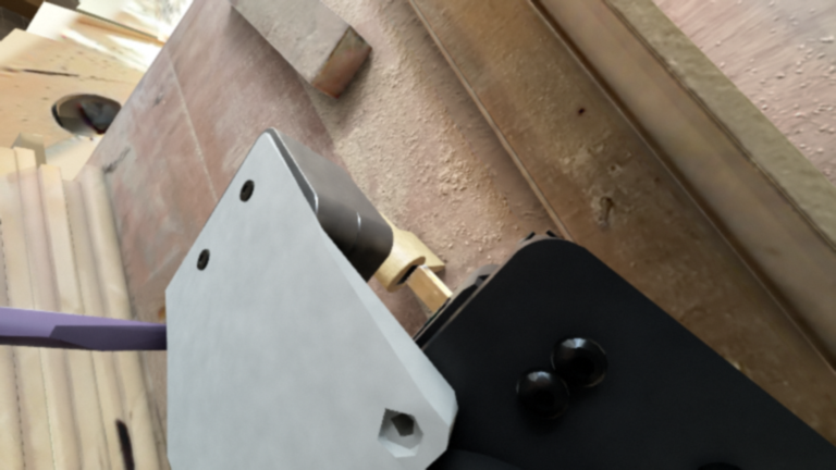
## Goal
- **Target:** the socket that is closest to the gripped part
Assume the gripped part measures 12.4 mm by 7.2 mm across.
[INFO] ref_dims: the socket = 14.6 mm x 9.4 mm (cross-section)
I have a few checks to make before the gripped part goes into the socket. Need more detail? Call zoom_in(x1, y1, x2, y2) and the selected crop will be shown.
zoom_in(370, 220, 480, 330)
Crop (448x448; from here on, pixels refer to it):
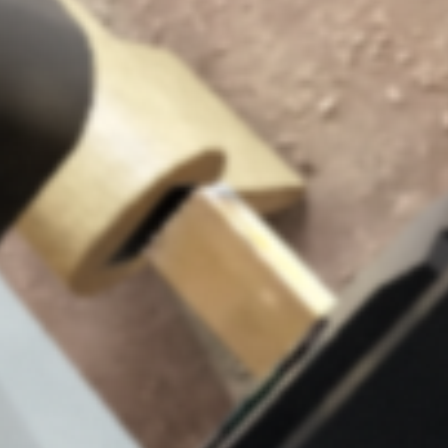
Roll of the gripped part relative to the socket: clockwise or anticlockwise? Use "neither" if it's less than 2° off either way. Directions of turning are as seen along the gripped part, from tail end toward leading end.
anticlockwise
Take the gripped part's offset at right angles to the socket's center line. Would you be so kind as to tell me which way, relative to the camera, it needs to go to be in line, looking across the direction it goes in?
Away from the camera
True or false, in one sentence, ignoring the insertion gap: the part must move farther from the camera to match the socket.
True, it must move farther from the camera.
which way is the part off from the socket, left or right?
right
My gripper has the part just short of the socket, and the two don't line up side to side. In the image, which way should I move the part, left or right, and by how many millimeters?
Left, 3.5 mm
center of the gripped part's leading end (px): (180, 215)
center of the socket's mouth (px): (152, 224)
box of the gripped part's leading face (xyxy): [139, 176, 221, 254]
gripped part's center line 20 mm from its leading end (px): (290, 330)
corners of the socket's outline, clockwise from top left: (170, 187), (198, 184), (135, 258), (104, 266)
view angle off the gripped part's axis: 75°
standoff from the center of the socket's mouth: 4.6 mm
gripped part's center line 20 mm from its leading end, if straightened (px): (290, 330)
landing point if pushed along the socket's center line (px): (156, 190)
